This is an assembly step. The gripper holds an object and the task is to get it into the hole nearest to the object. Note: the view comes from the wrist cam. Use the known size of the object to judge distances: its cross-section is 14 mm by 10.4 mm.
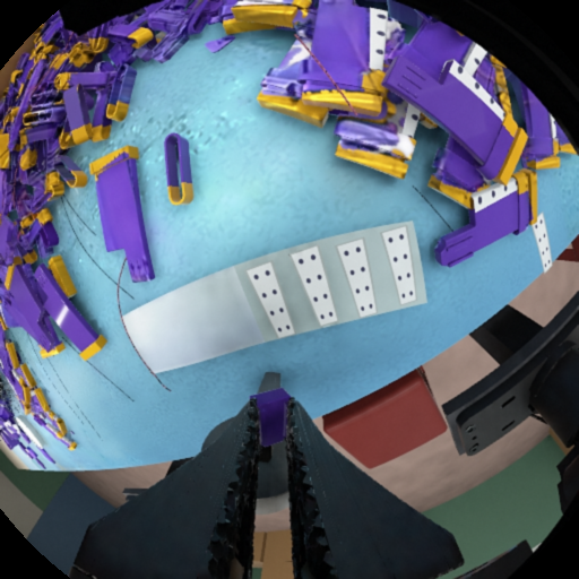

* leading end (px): (270, 439)
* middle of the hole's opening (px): (256, 451)
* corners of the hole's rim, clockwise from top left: (242, 439), (273, 443), (270, 463), (237, 458)
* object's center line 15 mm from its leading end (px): (270, 413)
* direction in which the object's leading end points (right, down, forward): [-0.04, 0.97, 0.23]
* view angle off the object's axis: 42°
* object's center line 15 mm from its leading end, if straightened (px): (269, 416)
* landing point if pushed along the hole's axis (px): (270, 455)
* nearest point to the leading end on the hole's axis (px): (254, 434)
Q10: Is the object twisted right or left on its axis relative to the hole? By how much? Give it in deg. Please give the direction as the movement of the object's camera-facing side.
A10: 33° right
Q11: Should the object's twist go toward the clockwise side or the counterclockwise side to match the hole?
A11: clockwise
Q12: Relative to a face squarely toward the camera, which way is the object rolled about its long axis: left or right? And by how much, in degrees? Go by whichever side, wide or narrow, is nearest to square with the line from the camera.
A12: 25° right
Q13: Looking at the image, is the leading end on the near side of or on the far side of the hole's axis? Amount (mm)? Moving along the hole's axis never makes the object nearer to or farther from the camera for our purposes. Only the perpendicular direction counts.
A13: 3 mm to the near side
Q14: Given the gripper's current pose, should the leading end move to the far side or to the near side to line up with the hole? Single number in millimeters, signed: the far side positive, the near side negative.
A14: 3
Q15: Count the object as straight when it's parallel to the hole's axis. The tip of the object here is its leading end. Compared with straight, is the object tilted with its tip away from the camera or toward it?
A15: It's tilted with its tip toward the camera.
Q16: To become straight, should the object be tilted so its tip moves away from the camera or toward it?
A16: It should be tilted so its tip moves away from the camera.
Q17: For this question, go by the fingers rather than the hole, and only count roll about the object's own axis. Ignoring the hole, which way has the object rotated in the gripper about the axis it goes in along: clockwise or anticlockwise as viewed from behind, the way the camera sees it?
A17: anticlockwise
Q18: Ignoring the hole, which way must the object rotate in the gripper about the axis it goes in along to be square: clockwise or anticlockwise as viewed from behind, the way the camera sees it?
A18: clockwise
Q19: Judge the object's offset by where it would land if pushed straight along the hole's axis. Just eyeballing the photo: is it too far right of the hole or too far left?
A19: It's too far right.
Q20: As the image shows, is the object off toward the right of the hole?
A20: Yes
